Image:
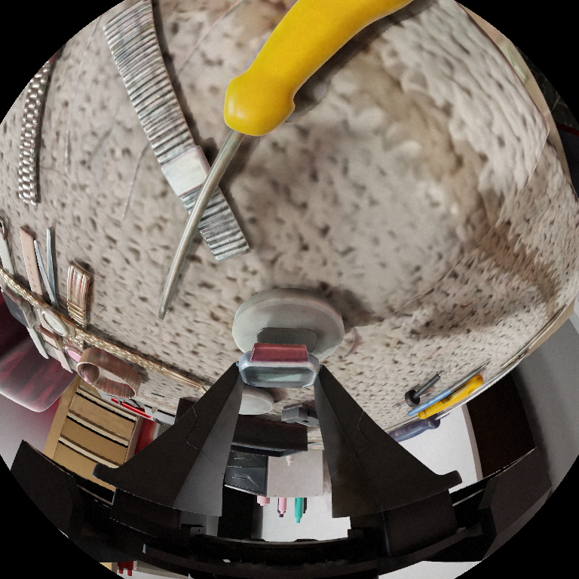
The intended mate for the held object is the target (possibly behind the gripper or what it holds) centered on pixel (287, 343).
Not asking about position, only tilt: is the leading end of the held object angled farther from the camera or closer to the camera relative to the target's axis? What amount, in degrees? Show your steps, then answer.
If it were straight, the held object would be seen about 60° from end-on
It's seen about 65° from end-on
Its tail end leans 65 - 60 = 5° farther from the camera, so its leading end points closer to the camera
So: 5° closer
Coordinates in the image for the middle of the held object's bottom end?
[279, 363]
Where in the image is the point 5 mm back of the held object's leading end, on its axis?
[278, 373]
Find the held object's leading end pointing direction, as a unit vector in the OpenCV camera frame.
[0.00, -0.72, 0.69]
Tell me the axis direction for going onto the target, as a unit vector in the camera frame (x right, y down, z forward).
[0.00, -0.66, 0.75]
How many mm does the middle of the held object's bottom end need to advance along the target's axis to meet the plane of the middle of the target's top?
12.3 mm
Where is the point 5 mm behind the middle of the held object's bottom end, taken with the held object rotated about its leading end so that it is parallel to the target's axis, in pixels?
[278, 373]
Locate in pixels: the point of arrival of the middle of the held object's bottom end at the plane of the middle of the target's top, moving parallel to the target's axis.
[279, 342]
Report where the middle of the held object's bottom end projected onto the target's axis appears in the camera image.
[286, 364]
